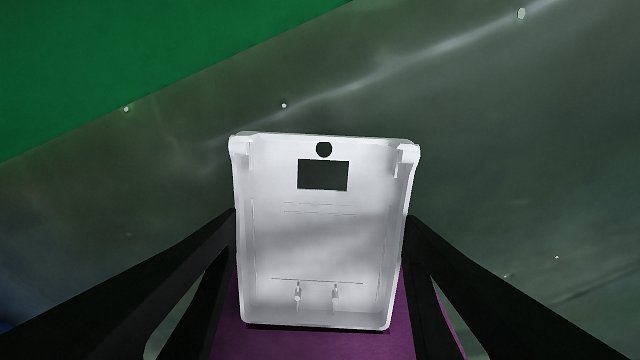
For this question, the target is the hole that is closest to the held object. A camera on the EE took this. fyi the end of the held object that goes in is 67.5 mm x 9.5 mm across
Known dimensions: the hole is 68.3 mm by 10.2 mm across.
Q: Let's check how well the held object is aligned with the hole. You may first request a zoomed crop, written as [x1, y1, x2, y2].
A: [190, 90, 460, 360]
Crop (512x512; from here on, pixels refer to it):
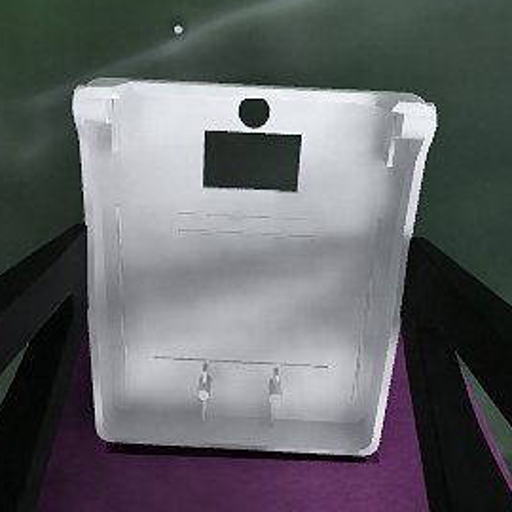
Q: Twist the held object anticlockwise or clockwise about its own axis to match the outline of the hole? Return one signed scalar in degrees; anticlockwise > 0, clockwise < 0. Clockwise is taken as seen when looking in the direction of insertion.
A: 1.2
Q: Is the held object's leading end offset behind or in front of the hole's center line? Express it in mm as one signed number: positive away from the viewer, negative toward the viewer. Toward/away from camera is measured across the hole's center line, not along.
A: 0.8
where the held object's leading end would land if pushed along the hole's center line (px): (237, 436)
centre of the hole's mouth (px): (238, 439)
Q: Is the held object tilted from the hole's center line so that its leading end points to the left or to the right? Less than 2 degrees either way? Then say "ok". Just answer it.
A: ok
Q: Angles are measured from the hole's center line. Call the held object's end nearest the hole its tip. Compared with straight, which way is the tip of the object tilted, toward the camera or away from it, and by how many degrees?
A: Toward the camera, 3.9°
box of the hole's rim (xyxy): [95, 416, 380, 463]
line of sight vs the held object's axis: 42.7 degrees
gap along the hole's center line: 0.9 mm
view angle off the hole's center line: 38.3 degrees
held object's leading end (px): (237, 434)
